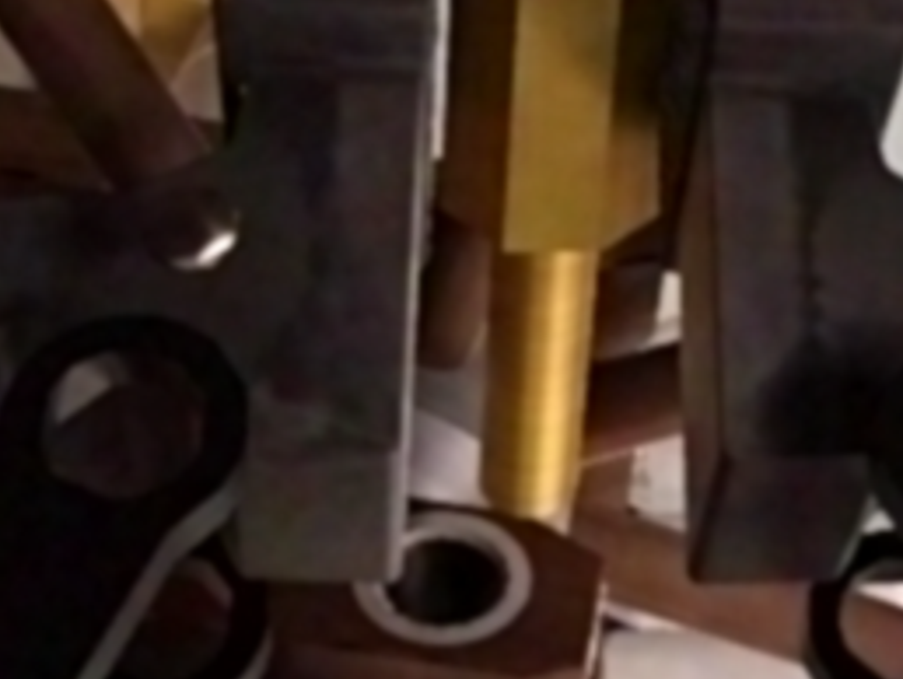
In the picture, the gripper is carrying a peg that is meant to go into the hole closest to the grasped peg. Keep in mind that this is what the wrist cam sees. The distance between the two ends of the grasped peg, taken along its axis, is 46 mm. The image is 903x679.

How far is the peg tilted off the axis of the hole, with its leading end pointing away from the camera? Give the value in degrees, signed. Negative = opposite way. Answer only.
+1
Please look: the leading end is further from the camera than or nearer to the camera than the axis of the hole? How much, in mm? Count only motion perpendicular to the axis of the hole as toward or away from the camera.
2 mm further
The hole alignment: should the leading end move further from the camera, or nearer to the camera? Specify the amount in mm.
2 mm nearer
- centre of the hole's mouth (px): (442, 577)
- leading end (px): (525, 493)
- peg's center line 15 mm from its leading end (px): (542, 269)
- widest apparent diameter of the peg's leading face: 98 px
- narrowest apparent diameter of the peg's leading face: 71 px
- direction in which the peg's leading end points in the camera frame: [-0.12, 0.82, 0.56]
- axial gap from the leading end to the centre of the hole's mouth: 4 mm
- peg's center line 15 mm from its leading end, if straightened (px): (544, 265)
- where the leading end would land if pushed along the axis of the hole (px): (520, 555)
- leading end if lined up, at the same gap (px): (445, 515)
